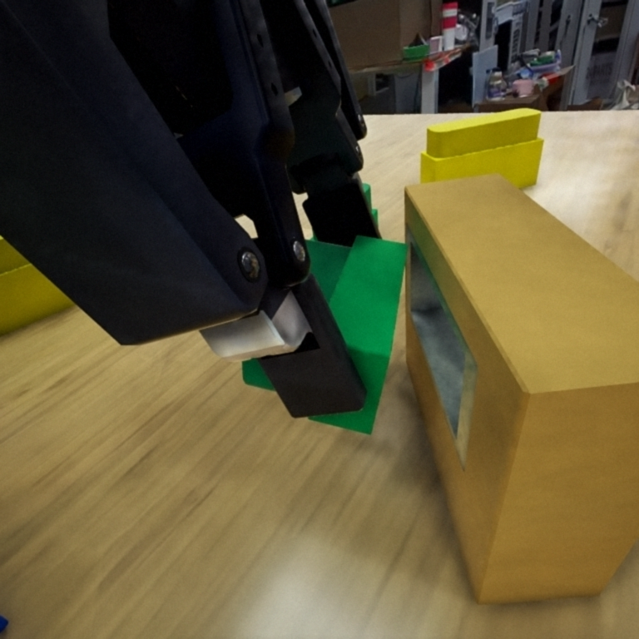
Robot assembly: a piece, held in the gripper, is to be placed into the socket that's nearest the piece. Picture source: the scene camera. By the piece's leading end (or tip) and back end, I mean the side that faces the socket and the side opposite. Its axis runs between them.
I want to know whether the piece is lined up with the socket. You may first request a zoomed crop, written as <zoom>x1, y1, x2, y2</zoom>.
<zoom>180, 210, 560, 590</zoom>
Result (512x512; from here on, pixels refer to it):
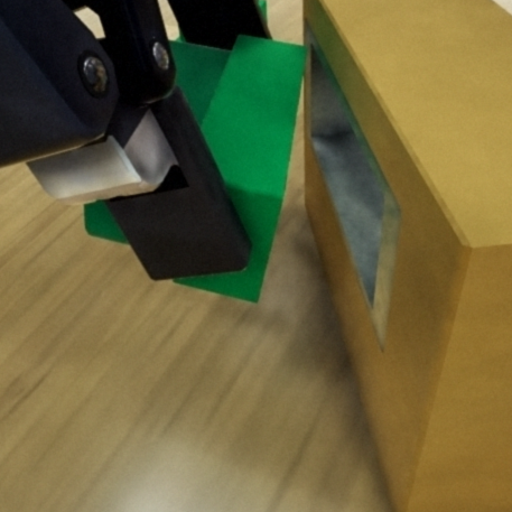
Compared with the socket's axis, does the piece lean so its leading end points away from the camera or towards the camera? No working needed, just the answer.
Towards
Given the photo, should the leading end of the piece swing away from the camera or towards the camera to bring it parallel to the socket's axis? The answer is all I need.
Away
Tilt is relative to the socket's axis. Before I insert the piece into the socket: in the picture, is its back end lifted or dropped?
Lifted
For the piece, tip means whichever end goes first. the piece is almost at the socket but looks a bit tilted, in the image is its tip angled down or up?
its tip is angled down.
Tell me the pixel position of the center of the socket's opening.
(337, 159)
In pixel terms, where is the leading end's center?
(285, 160)
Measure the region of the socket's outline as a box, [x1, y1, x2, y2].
[310, 40, 384, 311]
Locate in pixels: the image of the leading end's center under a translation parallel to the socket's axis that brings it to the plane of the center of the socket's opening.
(338, 153)
